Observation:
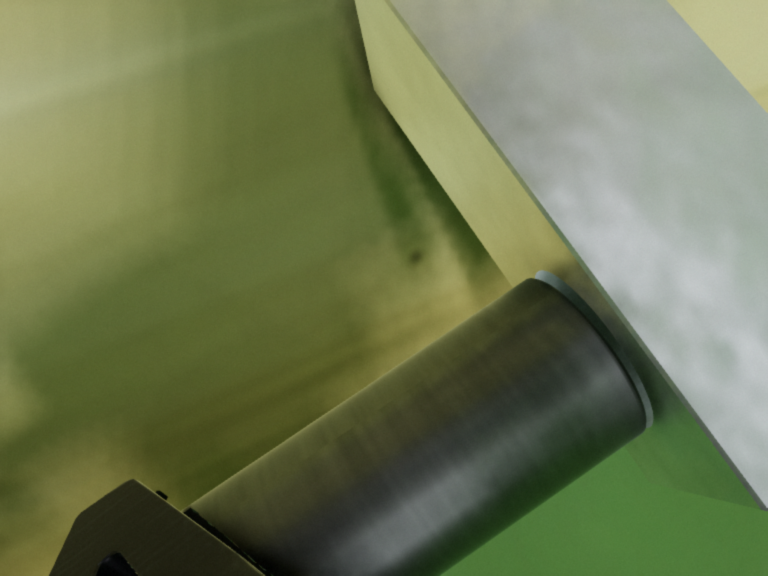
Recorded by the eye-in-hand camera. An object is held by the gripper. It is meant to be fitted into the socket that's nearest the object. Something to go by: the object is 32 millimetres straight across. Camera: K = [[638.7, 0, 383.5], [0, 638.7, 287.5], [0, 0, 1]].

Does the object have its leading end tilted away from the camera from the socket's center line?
Yes
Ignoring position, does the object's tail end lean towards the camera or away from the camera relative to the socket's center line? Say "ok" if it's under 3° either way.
ok
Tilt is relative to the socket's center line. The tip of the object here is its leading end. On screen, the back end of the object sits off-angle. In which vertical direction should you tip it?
Up
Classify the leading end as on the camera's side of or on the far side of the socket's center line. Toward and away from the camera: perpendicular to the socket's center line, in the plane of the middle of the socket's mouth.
Camera's side
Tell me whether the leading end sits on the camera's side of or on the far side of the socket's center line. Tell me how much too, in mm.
Camera's side, 4 mm
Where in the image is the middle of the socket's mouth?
(589, 348)
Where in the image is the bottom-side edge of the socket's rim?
(646, 428)
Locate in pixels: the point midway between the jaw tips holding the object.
(185, 560)
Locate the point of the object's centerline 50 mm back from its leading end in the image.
(340, 519)
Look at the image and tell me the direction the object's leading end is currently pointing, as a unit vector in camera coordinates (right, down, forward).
[0.83, -0.55, 0.07]
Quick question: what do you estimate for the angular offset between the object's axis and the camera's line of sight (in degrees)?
75°
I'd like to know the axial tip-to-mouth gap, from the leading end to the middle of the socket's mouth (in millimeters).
2 mm
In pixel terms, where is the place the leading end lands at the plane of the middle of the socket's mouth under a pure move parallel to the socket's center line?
(594, 345)
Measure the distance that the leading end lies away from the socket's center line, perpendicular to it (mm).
4 mm
